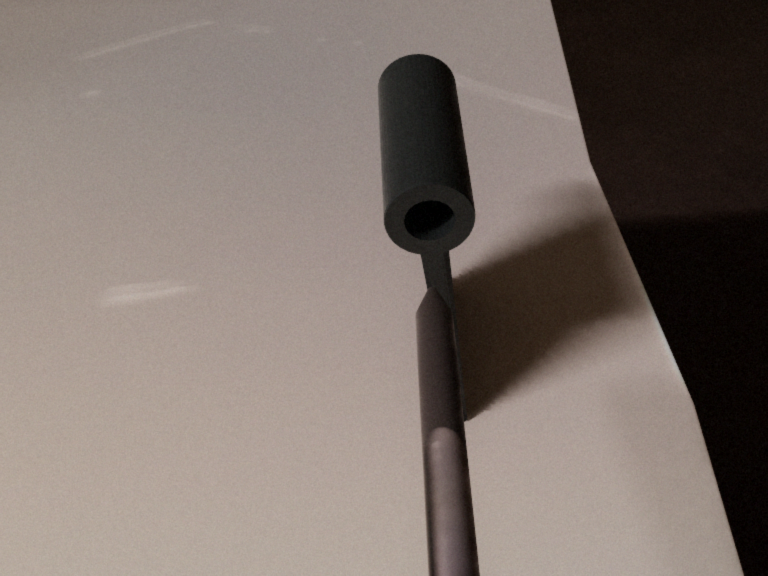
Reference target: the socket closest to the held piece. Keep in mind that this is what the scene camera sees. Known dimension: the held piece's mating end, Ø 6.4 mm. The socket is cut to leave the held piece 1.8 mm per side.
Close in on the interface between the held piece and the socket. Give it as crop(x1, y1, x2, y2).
crop(270, 200, 600, 530)
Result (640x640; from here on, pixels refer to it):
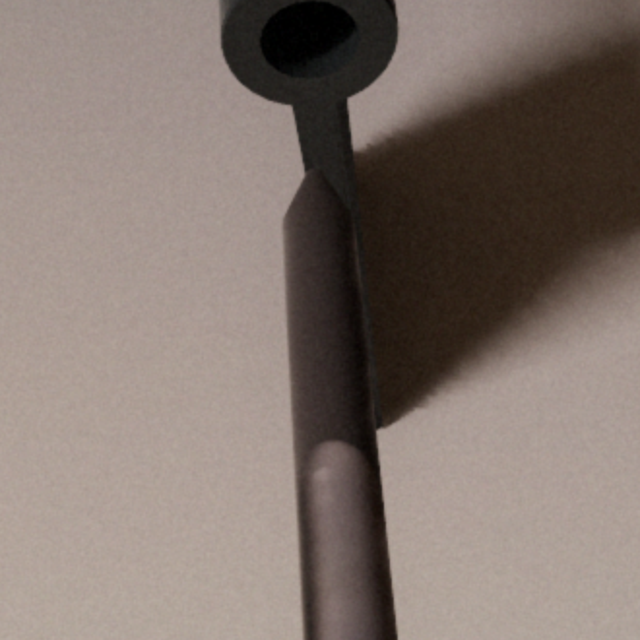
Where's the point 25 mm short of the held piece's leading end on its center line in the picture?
(327, 350)
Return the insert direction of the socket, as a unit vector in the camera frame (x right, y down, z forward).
[-0.03, -0.68, 0.73]
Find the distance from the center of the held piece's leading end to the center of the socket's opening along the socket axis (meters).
0.025
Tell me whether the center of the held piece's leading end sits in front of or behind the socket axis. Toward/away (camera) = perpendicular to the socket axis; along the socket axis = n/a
In front
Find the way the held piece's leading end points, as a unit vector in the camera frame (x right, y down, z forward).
[-0.01, -0.57, 0.82]
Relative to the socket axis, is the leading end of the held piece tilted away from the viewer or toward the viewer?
Away
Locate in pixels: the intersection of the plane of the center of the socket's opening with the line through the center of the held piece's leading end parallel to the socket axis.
(298, 9)
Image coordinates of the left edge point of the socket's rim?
(260, 45)
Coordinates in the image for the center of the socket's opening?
(309, 40)
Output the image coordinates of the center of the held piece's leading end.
(314, 175)
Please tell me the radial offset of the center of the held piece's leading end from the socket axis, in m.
0.004
